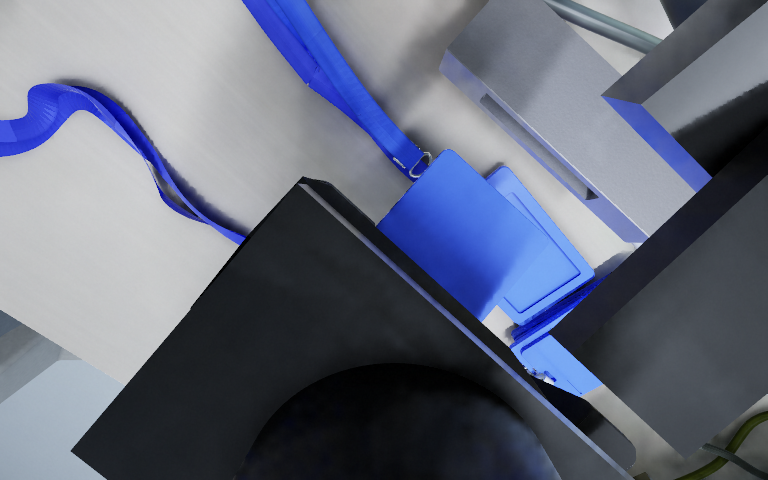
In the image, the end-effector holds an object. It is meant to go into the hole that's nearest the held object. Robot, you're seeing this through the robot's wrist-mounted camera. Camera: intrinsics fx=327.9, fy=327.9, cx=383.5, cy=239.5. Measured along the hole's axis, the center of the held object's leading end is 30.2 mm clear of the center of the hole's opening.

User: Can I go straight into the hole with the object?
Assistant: Yes. It's lined up and straight, so push it straight in.
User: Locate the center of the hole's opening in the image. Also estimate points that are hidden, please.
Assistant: (537, 148)
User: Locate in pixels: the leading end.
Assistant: (499, 193)
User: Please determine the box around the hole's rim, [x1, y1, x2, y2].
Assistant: [478, 92, 599, 200]
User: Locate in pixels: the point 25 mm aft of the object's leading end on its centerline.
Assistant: (465, 232)
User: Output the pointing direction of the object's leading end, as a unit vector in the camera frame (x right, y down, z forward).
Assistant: [0.66, -0.75, 0.02]
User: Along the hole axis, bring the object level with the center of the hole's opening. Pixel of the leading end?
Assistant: (539, 147)
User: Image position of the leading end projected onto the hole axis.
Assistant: (497, 193)
